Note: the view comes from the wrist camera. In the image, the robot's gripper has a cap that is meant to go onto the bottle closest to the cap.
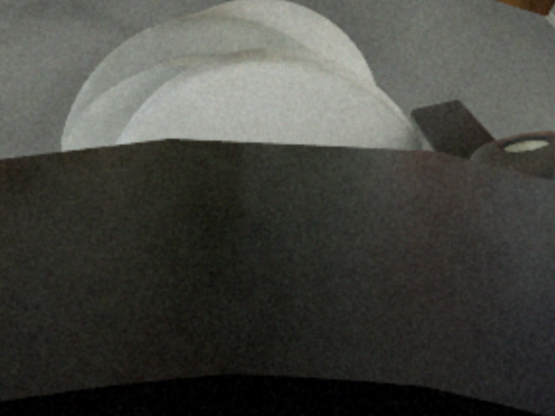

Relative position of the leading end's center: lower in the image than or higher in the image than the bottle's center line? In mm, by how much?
Lower, 0.2 mm
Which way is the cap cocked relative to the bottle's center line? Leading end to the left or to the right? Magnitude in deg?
Left, 6°
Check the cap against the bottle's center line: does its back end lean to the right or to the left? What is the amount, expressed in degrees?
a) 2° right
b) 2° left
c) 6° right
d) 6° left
c
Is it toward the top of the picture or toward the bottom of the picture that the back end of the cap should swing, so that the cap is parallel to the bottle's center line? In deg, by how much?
Up, 1°
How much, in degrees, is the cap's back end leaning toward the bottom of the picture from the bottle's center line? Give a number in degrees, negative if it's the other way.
1
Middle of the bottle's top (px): (188, 204)
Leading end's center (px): (269, 212)
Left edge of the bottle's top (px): (50, 201)
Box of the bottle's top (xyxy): [52, 66, 327, 338]
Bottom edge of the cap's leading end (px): (269, 370)
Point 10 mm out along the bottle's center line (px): (175, 219)
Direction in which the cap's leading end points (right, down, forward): [0.00, -0.19, 0.98]
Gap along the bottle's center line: 3.8 mm
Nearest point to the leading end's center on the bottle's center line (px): (183, 209)
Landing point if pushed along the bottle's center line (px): (272, 207)
